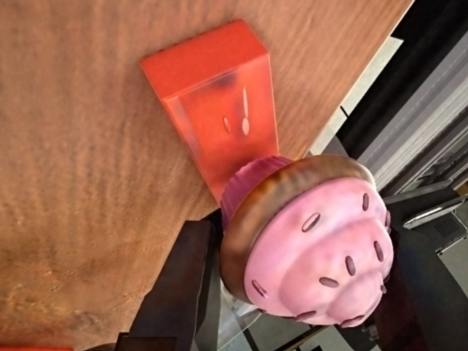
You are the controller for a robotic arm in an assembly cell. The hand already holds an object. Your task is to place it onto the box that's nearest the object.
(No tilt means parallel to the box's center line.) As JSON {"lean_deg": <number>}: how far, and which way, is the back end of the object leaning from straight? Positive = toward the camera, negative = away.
{"lean_deg": 18.5}
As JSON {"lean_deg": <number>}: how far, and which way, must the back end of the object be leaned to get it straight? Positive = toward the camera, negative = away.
{"lean_deg": -18.5}
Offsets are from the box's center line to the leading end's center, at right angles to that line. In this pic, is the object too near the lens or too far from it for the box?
Too near
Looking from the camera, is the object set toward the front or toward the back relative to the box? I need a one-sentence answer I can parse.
It is set toward the front.
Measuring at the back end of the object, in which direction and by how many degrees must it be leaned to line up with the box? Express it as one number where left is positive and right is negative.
+8.0°
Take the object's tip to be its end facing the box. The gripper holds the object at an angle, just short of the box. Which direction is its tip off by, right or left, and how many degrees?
Left, 8.0 degrees
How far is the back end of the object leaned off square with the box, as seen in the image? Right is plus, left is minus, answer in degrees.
8.0°
